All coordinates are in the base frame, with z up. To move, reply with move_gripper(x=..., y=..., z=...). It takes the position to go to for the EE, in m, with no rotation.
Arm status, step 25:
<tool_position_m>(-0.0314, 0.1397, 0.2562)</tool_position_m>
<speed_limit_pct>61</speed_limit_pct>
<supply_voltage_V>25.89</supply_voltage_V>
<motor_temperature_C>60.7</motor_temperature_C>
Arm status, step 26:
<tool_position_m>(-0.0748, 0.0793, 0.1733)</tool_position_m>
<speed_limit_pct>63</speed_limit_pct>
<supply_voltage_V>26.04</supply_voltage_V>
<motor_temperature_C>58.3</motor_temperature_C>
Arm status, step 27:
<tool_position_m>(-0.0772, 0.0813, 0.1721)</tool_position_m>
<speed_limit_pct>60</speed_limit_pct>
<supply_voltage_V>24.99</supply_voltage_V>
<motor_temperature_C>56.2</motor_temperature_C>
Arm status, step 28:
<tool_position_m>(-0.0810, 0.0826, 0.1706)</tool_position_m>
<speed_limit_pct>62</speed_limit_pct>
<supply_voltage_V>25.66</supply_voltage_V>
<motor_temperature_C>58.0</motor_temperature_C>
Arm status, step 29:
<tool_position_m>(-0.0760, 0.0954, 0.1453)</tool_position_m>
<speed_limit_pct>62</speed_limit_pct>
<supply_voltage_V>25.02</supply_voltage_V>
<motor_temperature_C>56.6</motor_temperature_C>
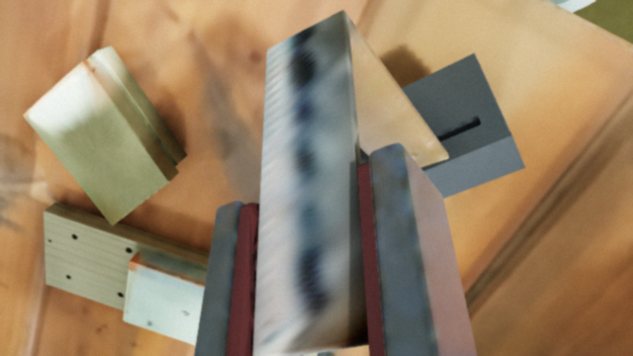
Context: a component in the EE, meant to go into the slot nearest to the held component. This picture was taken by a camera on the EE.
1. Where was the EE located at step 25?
(-0.0314, 0.1397, 0.2562)
